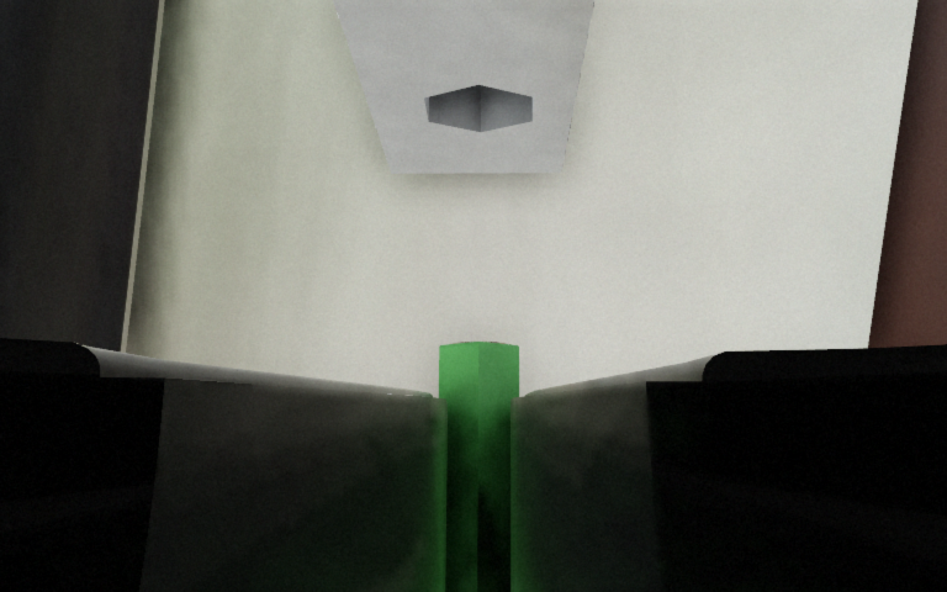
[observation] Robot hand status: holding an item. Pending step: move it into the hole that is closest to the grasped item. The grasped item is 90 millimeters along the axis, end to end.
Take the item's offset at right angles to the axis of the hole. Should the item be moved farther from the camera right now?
Yes
